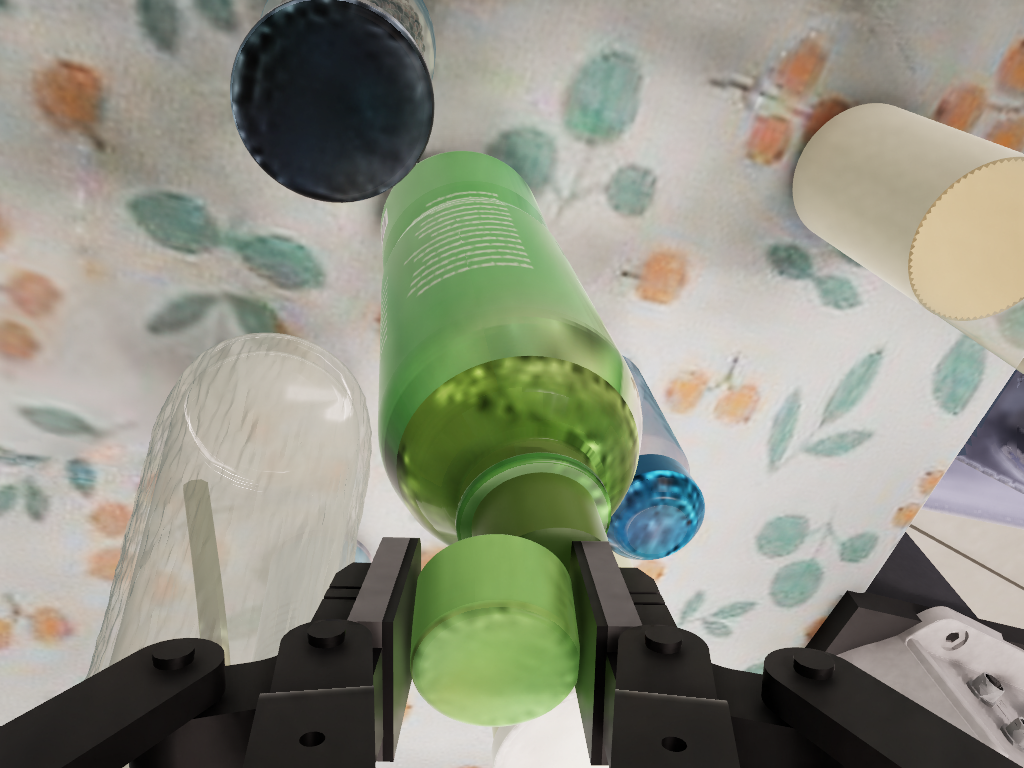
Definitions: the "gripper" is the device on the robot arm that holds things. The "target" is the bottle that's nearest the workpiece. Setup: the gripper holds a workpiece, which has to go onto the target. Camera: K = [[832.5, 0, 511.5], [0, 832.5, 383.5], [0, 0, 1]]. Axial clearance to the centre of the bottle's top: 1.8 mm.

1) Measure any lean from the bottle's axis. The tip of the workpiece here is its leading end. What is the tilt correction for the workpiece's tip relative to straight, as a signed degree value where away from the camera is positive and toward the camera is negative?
-2.1°
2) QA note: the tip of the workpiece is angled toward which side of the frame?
Right
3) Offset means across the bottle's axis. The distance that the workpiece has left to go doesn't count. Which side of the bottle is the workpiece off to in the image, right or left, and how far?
Left, 10.6 mm
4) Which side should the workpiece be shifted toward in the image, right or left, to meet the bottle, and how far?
Right, 10.6 mm
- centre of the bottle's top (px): (549,582)
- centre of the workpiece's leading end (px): (493,596)
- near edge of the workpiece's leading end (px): (480,534)
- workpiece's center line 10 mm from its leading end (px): (495,636)
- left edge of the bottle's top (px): (480,597)
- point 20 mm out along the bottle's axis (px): (569,666)
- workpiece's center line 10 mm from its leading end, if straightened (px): (500,636)
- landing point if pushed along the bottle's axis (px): (492,589)
